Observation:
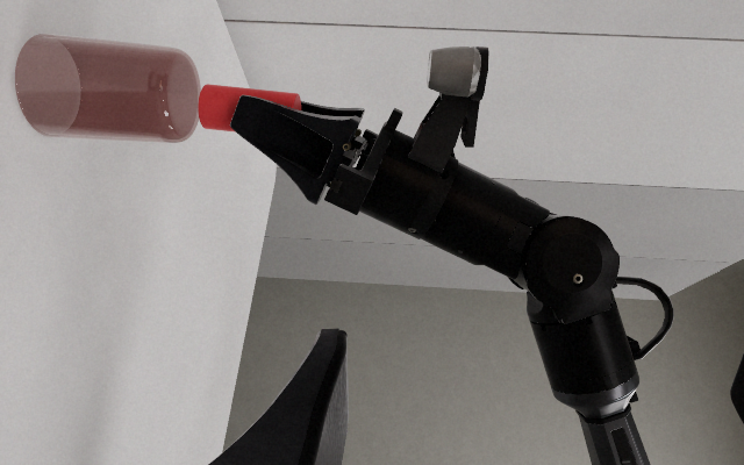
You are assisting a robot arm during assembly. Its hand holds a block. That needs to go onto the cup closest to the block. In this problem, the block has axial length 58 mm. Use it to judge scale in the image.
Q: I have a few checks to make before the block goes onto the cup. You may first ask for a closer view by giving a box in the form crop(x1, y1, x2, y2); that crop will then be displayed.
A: crop(70, 20, 280, 230)
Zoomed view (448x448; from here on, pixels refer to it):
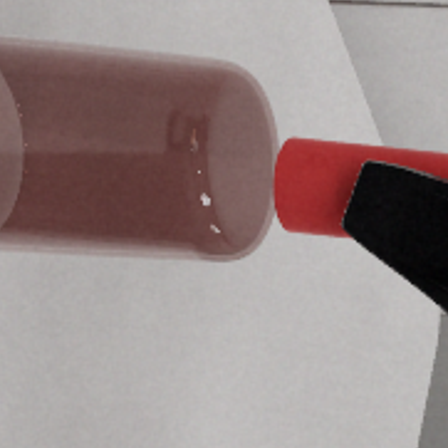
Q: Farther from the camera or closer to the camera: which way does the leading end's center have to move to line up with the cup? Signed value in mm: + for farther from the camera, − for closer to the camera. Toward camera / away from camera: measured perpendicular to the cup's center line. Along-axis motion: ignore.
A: 10.4
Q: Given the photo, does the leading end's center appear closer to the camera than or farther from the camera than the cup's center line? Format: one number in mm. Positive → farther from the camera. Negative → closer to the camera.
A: -10.4
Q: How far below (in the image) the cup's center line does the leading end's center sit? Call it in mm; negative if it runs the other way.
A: 4.8
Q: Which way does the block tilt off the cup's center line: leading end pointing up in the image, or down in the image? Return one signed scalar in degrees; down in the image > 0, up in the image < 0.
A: -1
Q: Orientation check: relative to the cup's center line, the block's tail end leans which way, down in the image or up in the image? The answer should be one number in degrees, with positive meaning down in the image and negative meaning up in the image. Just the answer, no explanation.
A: 1
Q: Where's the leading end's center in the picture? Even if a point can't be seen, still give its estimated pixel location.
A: [290, 185]
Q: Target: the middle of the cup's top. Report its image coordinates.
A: [247, 165]
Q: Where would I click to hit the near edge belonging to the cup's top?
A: [207, 161]
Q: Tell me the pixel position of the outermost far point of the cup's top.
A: [282, 168]
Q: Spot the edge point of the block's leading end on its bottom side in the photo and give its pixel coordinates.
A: [289, 232]
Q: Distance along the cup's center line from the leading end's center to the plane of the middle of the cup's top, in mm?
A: 17.6 mm
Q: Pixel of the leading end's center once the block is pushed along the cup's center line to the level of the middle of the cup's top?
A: [233, 180]
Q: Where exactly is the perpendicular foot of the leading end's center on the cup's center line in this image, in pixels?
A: [303, 169]
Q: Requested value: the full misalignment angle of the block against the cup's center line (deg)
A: 1°
